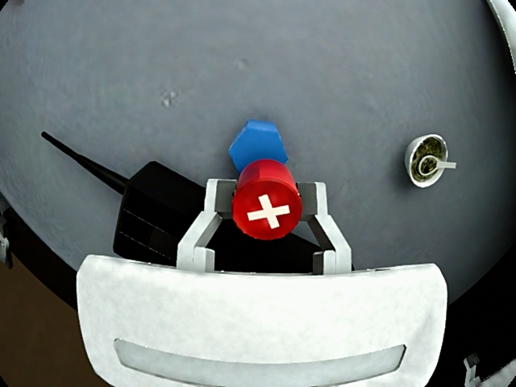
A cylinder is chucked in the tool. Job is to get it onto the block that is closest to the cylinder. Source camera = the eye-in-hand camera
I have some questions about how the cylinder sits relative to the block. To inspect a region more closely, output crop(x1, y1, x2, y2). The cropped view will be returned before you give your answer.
crop(160, 100, 330, 270)
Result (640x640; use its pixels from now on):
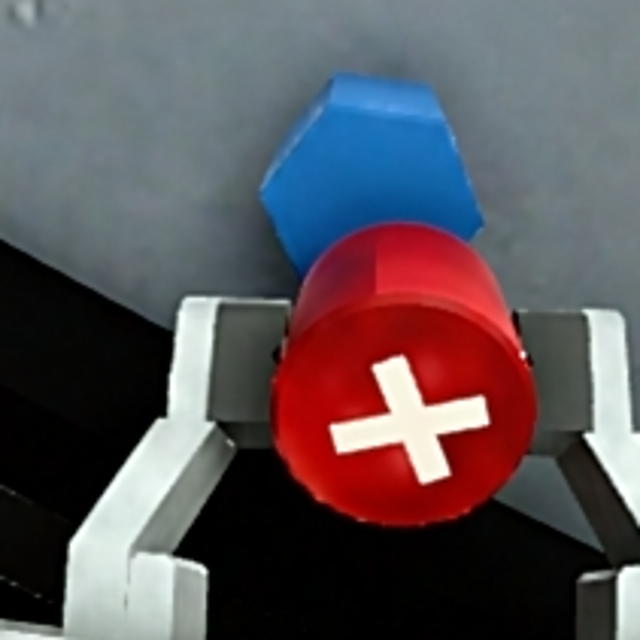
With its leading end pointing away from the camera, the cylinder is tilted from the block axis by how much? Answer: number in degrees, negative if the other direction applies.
4
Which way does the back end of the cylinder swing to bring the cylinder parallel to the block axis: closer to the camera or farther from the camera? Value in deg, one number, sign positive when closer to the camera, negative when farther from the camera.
-4
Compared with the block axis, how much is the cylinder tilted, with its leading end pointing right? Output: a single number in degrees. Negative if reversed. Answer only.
1
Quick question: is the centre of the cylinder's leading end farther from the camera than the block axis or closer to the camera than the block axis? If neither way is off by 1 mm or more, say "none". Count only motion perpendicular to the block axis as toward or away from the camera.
farther
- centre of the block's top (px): (372, 209)
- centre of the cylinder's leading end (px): (400, 322)
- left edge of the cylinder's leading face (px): (296, 328)
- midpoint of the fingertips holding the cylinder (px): (401, 309)
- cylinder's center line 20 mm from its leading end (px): (402, 381)
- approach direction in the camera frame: [-0.01, -0.47, 0.88]
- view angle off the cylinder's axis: 22 degrees
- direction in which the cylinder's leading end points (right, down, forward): [0.02, -0.40, 0.91]
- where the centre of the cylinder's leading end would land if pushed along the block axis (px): (399, 313)
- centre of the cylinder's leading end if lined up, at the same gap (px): (373, 215)
